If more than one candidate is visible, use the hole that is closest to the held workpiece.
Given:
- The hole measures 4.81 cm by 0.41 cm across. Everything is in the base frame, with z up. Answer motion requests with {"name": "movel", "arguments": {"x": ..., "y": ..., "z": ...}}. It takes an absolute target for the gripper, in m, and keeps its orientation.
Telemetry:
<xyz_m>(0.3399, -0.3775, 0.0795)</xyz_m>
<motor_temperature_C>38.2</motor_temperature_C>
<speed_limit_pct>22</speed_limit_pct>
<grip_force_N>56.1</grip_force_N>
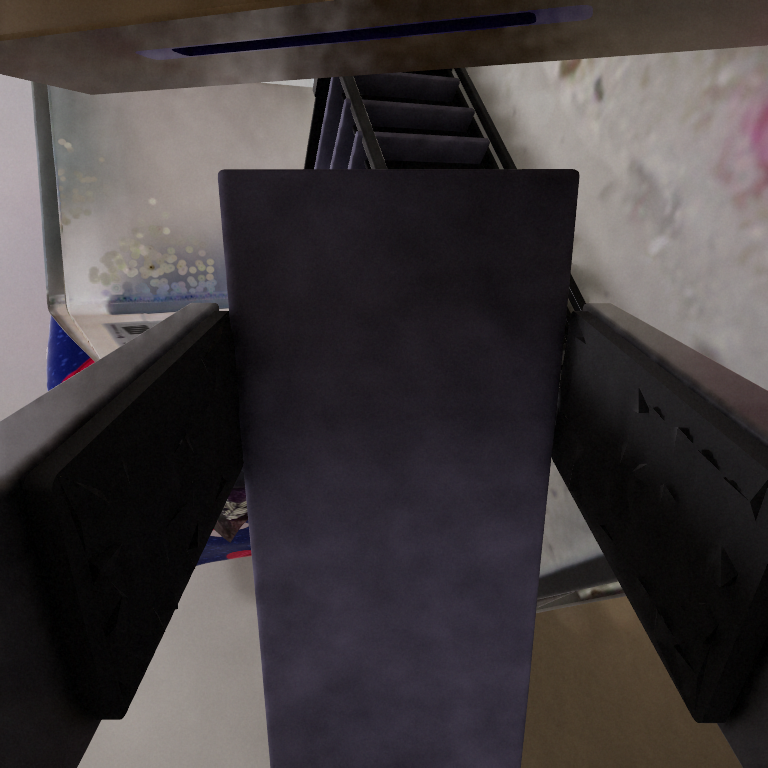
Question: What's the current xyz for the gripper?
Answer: (0.3399, -0.3775, 0.0795)

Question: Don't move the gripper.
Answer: {"name": "movel", "arguments": {"x": 0.3399, "y": -0.3775, "z": 0.0795}}
